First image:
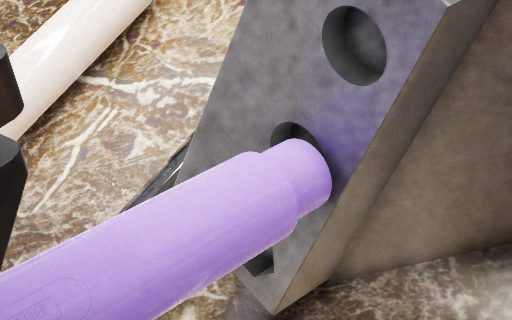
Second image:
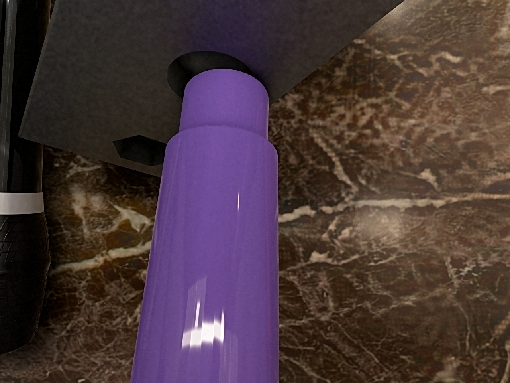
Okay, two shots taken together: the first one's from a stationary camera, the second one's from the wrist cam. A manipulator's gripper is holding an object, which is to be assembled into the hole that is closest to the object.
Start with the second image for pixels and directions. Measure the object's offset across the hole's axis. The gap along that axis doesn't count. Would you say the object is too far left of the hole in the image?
No

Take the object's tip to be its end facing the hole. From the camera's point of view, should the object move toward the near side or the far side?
Toward the near side.

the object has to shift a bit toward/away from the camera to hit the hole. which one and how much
toward, 3.3 mm

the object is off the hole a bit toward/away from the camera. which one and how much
away, 3.3 mm
